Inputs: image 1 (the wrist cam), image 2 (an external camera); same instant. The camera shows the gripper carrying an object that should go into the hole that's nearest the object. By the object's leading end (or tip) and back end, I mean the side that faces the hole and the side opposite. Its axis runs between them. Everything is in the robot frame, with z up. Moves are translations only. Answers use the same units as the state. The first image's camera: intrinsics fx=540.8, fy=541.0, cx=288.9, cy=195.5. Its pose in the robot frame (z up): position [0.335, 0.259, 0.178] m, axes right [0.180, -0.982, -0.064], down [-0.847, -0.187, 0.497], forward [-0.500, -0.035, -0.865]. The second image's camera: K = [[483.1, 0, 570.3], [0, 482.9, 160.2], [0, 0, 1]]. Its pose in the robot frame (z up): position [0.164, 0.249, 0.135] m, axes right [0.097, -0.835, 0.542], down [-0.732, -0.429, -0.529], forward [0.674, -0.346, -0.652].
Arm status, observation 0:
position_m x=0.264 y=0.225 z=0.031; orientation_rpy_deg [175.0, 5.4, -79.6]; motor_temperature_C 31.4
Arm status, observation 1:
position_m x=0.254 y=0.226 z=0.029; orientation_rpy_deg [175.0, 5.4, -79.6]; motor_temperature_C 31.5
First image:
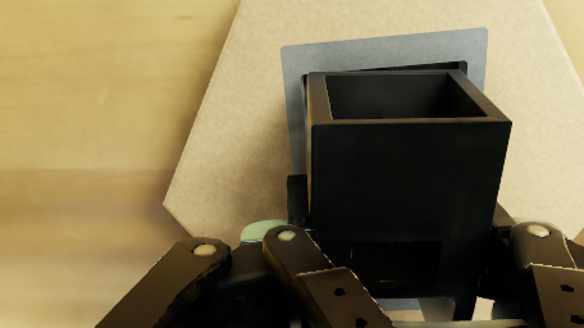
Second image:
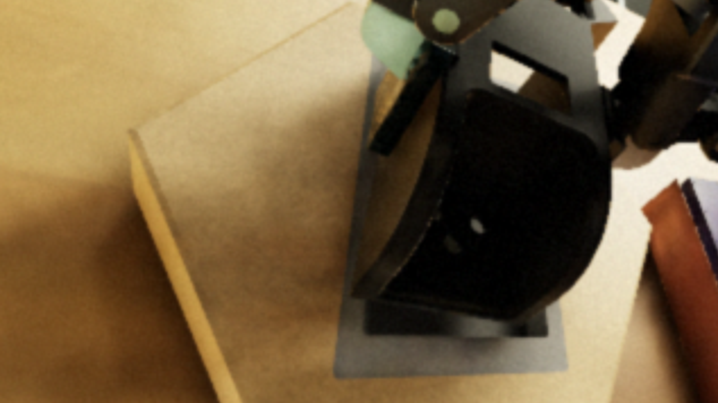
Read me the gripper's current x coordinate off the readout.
0.254

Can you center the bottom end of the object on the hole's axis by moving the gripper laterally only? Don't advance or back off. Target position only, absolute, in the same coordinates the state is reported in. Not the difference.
x=0.253 y=0.222 z=0.029

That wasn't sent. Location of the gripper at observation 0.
x=0.264 y=0.225 z=0.031
